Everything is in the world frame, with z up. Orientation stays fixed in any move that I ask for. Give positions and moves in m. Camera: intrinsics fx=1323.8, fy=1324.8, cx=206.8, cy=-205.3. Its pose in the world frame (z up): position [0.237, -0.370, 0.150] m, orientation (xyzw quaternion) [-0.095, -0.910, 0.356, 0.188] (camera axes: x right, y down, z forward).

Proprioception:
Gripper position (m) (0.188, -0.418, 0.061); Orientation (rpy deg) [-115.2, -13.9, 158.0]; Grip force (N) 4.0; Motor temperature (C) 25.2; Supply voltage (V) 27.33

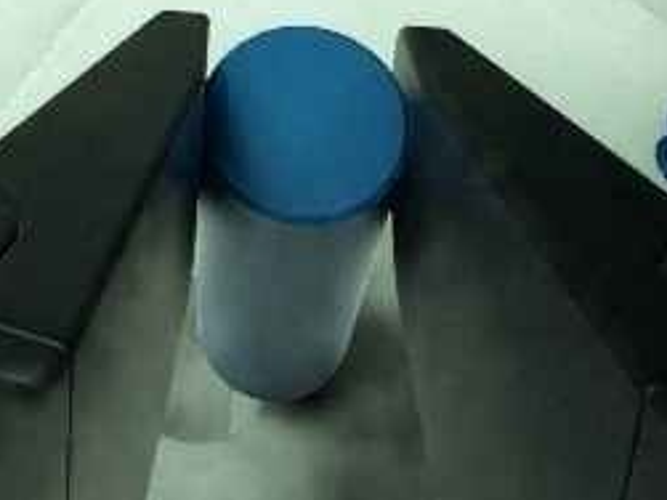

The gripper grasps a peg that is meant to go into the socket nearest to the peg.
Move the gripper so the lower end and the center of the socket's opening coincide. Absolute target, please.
(0.196, -0.418, 0.058)

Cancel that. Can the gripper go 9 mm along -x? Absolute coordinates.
(0.179, -0.418, 0.061)
